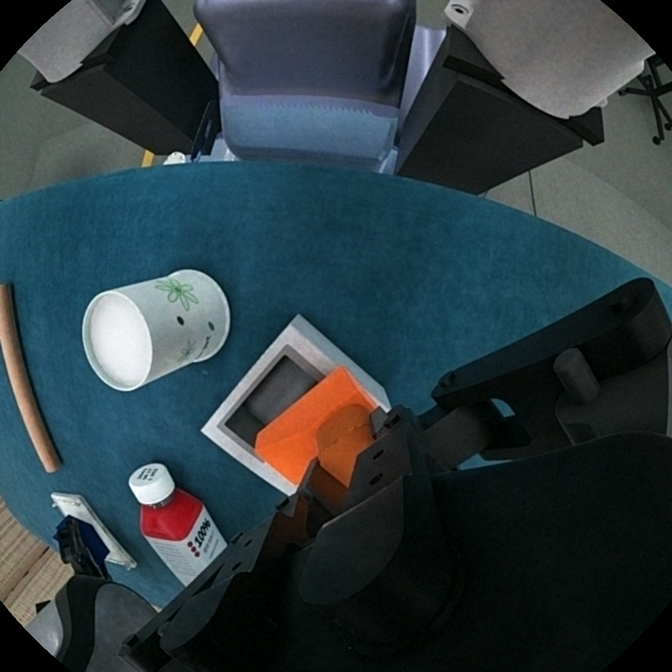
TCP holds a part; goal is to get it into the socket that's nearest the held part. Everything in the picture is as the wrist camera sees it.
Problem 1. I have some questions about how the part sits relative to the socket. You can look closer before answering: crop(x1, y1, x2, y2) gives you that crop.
crop(140, 240, 450, 550)
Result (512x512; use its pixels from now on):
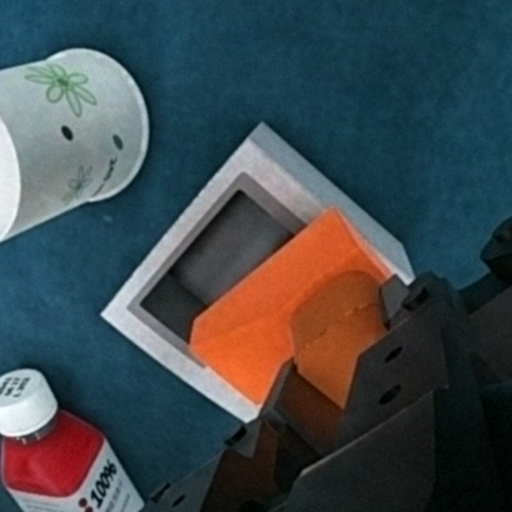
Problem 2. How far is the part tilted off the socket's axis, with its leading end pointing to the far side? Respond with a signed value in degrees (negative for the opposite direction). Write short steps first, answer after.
Leading end at (291, 297)
30 mm back along its center line: (300, 343)
If it were straight, that would be at (284, 346)
The difference has a component of 6.2 px to the near side
At about 2.82 px/mm, that's 6.2 / 2.82 = 2.2 mm
Its tail end leans asin(2.2 / 30) = 4° that way, so its leading end points to the far side
Answer: 4
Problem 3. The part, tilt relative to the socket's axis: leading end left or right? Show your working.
Leading end at (291, 297)
30 mm back along its center line: (300, 343)
If it were straight, that would be at (284, 346)
The difference has a component of 14.0 px right
At about 3.45 px/mm, that's 14.0 / 3.45 = 4.1 mm
Its tail end leans asin(4.1 / 30) = 8° that way, so its leading end points left
Answer: Left
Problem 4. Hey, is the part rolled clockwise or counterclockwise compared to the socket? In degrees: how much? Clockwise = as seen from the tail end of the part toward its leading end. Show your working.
Across its leading end, its midline runs from (224, 349) to (363, 238)
Matched to the socket, that would run from (234, 357) to (353, 229)
So it's rolled about 8° clockwise
Answer: Clockwise, 8 degrees
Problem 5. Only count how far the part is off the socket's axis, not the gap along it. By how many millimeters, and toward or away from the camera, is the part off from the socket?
10.0 mm toward the camera.
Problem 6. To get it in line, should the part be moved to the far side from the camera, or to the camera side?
To the far side from the camera, 10.0 mm.
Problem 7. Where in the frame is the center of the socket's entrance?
(220, 280)
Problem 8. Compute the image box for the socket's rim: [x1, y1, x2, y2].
[138, 187, 313, 357]
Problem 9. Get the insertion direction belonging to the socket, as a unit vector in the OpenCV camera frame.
[0.00, -0.22, 0.98]
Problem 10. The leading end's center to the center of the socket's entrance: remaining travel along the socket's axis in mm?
14.8 mm
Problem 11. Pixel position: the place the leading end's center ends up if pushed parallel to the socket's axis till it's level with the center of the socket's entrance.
(294, 278)
